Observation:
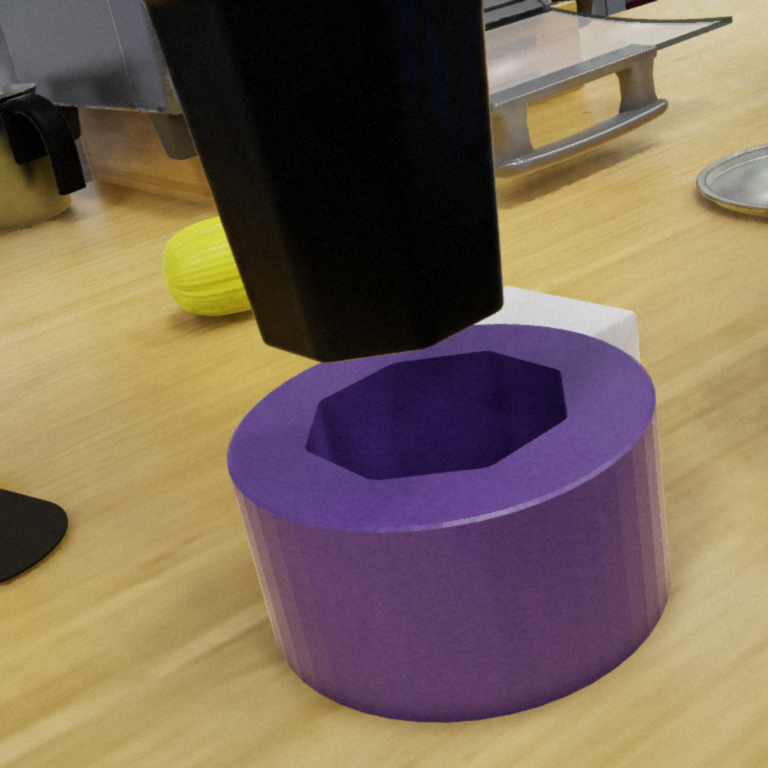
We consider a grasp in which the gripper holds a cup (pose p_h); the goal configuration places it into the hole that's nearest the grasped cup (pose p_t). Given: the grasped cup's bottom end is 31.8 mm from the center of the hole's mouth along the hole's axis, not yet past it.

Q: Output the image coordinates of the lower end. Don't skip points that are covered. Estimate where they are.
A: [386, 311]
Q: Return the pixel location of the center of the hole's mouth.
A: [435, 409]
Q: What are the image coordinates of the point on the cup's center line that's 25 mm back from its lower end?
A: [362, 197]
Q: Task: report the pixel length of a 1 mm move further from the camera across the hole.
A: 1.9
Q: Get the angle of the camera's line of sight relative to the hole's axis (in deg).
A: 63.6
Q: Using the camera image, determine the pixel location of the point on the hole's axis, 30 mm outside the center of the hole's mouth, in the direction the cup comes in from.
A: [414, 291]
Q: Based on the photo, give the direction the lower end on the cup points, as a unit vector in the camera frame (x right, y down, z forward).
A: [0.19, 0.90, 0.40]
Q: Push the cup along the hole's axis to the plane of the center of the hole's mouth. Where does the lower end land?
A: [411, 441]
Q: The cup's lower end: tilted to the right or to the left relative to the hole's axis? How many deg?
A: 0.5° right
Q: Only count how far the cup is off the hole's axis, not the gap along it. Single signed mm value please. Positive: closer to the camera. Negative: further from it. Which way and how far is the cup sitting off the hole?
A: 13.7
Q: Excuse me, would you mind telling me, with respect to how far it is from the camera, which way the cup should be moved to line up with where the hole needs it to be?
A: Farther from the camera
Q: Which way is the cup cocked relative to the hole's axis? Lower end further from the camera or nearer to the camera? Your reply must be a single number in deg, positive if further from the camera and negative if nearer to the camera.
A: -0.7
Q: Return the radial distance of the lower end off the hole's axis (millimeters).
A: 15.3
